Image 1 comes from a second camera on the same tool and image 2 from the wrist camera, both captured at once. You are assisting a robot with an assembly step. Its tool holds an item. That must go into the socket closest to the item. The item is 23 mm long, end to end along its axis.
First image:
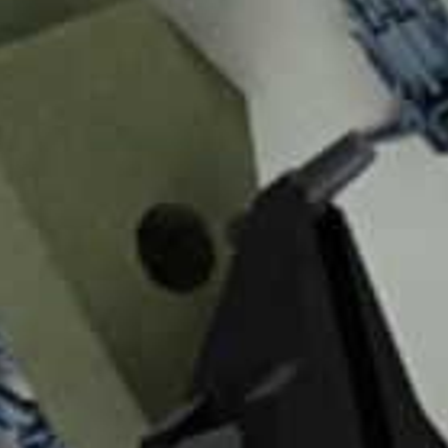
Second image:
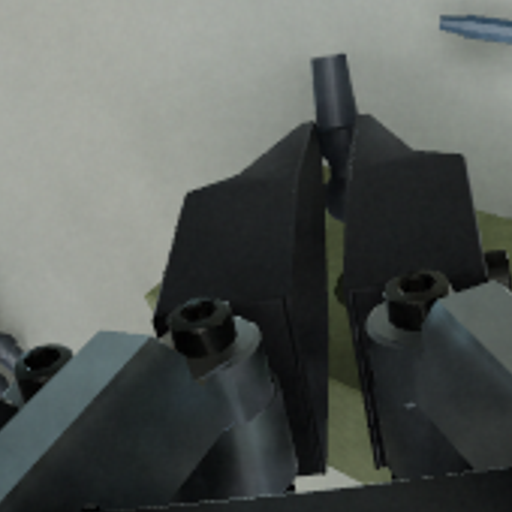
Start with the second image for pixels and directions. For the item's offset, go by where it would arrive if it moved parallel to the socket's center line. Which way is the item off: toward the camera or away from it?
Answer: Toward the camera, 4.0 mm.
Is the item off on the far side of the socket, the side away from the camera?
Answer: No
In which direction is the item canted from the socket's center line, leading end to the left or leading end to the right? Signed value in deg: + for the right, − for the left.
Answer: -12
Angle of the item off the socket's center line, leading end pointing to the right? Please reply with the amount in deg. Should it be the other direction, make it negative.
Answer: -12
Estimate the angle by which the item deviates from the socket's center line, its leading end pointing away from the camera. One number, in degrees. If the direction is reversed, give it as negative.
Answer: -22
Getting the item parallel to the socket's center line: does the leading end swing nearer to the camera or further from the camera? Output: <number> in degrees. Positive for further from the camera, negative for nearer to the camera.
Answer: 22
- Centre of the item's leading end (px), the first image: (232, 250)
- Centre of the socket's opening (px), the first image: (176, 247)
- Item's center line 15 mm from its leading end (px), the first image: (316, 183)
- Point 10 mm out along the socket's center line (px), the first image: (218, 228)
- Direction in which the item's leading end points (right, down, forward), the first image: [-0.71, 0.65, 0.27]
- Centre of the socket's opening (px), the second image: (377, 279)
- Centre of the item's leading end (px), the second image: (353, 222)
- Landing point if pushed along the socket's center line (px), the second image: (381, 296)
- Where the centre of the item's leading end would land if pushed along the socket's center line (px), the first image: (174, 275)
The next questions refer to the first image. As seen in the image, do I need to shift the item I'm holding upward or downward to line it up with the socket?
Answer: upward
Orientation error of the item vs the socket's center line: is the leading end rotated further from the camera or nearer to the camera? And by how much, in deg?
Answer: 22 deg nearer
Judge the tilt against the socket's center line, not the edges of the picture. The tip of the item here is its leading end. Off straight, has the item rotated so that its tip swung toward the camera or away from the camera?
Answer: Toward the camera
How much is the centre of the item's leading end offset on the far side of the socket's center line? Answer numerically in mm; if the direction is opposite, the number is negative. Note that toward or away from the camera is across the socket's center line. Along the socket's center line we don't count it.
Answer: -2.3
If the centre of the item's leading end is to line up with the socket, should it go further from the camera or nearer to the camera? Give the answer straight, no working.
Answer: Further
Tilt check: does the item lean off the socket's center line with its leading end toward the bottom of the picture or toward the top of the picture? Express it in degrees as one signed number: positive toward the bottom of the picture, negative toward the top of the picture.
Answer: 13
